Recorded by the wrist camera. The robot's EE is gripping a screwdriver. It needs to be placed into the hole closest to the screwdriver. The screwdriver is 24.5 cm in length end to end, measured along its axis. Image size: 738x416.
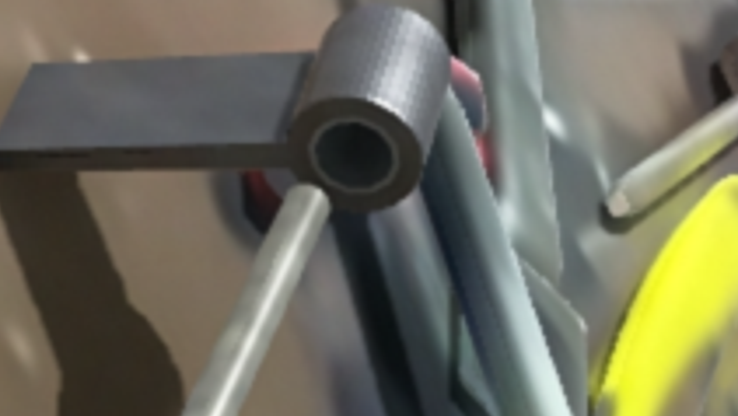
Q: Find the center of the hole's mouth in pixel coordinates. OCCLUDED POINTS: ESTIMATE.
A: (353, 155)
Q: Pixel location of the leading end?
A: (307, 203)
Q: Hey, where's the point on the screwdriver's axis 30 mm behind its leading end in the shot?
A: (232, 365)
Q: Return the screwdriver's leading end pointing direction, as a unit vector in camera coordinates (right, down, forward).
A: [0.27, -0.57, 0.78]
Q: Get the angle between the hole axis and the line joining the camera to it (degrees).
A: 36°
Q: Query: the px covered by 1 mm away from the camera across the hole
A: 7.3
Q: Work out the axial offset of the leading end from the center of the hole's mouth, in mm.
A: 8.5 mm
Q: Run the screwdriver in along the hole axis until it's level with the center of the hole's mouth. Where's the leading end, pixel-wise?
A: (322, 160)
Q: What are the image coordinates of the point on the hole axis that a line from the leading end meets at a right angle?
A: (339, 198)
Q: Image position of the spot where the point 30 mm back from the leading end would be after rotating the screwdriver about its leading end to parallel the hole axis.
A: (248, 371)
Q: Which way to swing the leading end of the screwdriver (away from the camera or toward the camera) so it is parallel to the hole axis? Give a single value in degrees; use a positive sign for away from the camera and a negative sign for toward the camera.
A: 0
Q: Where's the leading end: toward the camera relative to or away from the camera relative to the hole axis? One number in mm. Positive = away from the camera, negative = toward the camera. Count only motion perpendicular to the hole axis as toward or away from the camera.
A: 2.1
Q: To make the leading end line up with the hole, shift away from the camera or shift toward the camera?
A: Toward
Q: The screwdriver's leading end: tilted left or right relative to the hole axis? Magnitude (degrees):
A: Right, 3°
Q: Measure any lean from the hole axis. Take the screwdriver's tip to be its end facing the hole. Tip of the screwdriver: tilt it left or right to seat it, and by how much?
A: Left by 3°
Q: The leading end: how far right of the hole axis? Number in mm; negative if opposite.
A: -3.1
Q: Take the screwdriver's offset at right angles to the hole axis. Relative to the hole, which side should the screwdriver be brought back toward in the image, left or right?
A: Right
